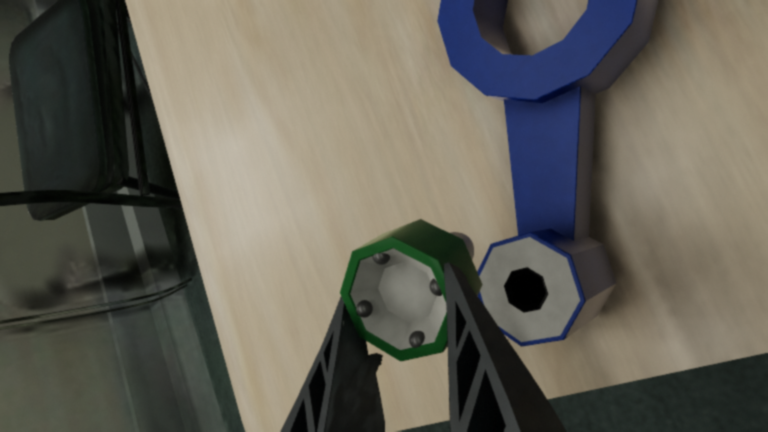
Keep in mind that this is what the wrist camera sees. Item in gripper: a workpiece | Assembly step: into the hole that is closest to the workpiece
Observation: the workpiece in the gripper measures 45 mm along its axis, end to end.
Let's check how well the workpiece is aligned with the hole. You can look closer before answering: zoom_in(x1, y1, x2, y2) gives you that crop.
zoom_in(340, 110, 600, 370)
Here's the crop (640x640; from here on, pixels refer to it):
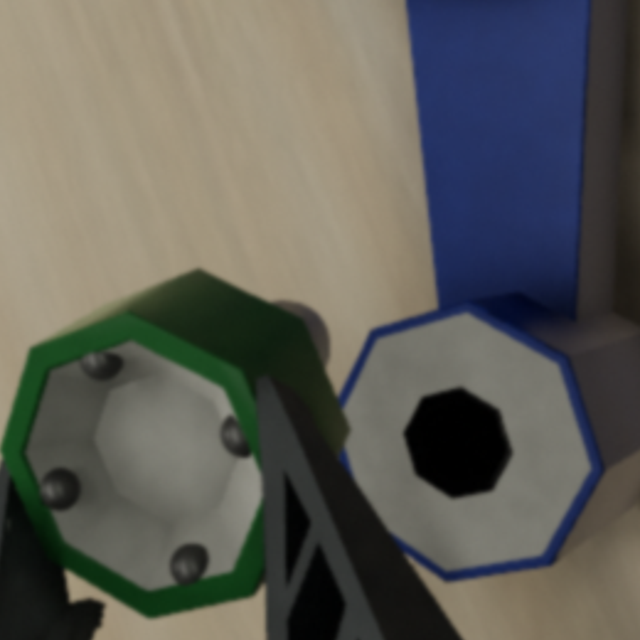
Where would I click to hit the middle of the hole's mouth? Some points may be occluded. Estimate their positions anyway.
(456, 443)
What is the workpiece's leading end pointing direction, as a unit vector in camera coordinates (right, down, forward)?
[0.46, -0.24, 0.85]
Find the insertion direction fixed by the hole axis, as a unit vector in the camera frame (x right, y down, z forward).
[0.60, -0.04, 0.80]
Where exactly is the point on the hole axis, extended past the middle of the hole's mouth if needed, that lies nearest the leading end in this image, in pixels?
(389, 470)
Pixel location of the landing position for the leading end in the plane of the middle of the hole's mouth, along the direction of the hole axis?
(367, 324)
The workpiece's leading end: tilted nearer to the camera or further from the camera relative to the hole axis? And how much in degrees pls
further, 4°
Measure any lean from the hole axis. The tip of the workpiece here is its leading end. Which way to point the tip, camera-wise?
Toward the camera.
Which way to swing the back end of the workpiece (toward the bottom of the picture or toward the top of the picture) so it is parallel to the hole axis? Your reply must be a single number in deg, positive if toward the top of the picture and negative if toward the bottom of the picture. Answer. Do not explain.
14
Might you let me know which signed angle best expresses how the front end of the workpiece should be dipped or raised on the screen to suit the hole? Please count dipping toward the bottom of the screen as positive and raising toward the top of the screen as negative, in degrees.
+14°
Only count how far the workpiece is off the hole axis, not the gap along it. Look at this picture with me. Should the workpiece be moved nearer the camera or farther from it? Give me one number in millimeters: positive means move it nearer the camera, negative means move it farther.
+7.4 mm
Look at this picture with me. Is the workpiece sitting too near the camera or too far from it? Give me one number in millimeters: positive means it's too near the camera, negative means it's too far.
-7.4 mm
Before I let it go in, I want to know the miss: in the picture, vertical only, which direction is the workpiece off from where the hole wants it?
Up
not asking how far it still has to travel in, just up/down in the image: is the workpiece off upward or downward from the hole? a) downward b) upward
b
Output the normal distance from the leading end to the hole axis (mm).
20.3 mm
